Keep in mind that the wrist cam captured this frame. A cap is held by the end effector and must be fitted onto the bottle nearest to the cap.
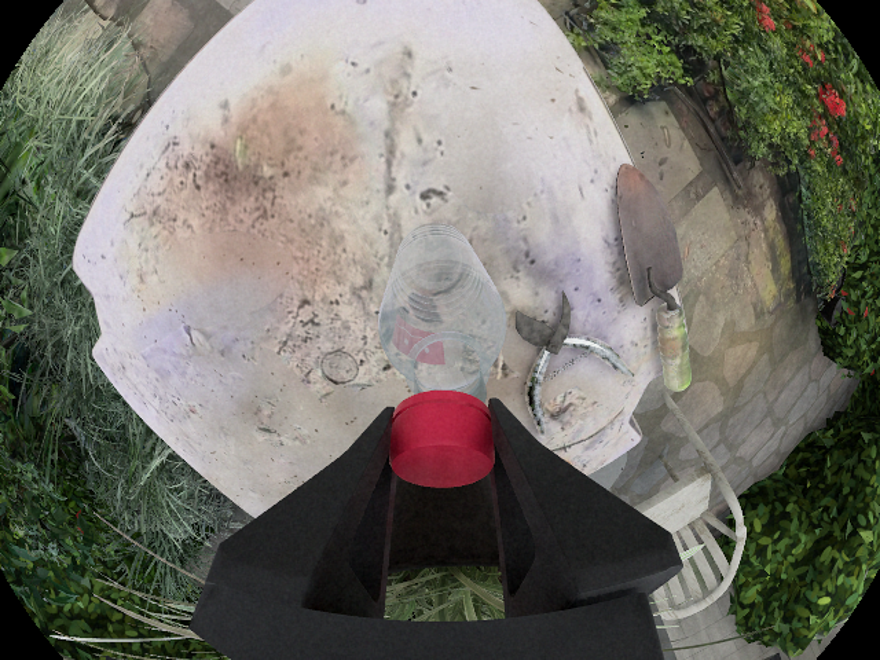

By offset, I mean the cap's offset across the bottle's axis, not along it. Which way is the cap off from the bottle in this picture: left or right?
left
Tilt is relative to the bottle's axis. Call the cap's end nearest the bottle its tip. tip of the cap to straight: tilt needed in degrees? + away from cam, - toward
+15°
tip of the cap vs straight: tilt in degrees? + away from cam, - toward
-15°
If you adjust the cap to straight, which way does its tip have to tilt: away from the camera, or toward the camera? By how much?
Away from the camera, 15 degrees
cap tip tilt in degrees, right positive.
4
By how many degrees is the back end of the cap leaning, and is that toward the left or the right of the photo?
4°, toward the left.
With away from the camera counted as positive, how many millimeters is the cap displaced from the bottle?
2.4 mm
